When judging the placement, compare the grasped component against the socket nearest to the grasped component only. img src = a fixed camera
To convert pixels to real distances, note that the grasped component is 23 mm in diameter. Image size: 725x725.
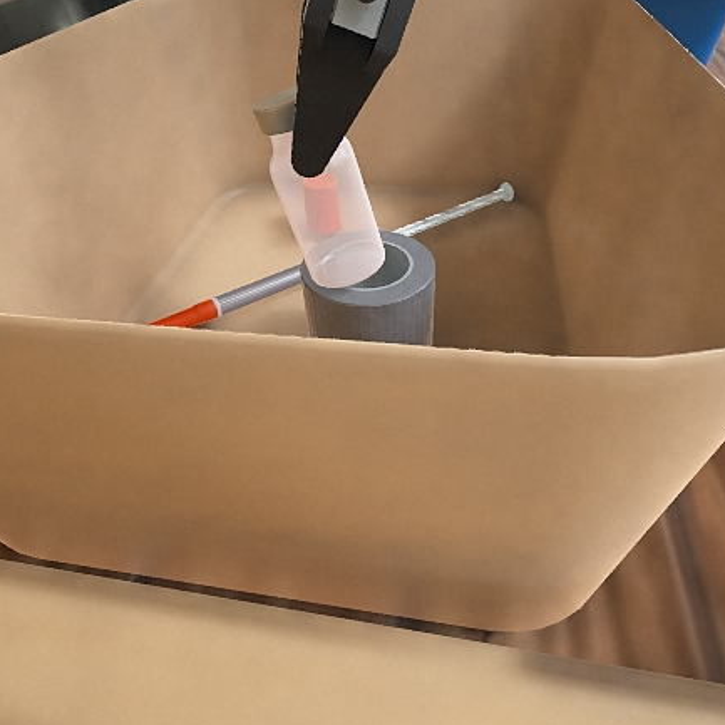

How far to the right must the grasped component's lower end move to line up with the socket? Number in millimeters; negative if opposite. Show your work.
Leading end at (349, 268), socket at (367, 263)
Gap along the axis ≈ 2.8 mm
Pushed straight in, it lands at (350, 276)
Its miss has a component of 18.0 px to the left
Scale that way ≈ 3.27 px/mm
Offset = 18.0 / 3.27 = 5.5 mm
So: +5.5
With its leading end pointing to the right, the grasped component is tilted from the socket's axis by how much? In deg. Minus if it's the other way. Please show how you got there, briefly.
Leading end at (349, 268)
50 mm back along its center line: (289, 101)
If it were straight, that would be at (337, 97)
The difference has a component of 49.0 px to the left
At about 4.03 px/mm, that's 49.0 / 4.03 = 12.2 mm
Its rear end leans asin(12.2 / 50) = 14° that way, so its leading end points to the right
So: +14
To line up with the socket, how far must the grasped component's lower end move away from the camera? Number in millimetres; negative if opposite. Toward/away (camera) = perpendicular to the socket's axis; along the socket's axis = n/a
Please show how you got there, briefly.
Leading end at (349, 268), socket at (367, 263)
Gap along the axis ≈ 2.8 mm
Pushed straight in, it lands at (350, 276)
Its miss has a component of 11.1 px nearer to the camera
Scale that way ≈ 1.84 px/mm
Offset = 11.1 / 1.84 = 6.0 mm
So: +6.0
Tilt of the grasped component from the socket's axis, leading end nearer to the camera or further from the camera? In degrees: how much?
5° nearer
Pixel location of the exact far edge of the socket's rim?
(365, 241)
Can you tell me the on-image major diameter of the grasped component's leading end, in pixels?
76
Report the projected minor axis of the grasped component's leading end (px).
35
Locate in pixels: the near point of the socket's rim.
(369, 288)
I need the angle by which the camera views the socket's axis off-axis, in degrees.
56
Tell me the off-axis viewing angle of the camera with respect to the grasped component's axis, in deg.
63
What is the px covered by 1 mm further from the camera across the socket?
1.8
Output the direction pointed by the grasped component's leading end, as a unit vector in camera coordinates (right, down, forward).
[0.29, 0.79, 0.53]
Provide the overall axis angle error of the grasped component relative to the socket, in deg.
15
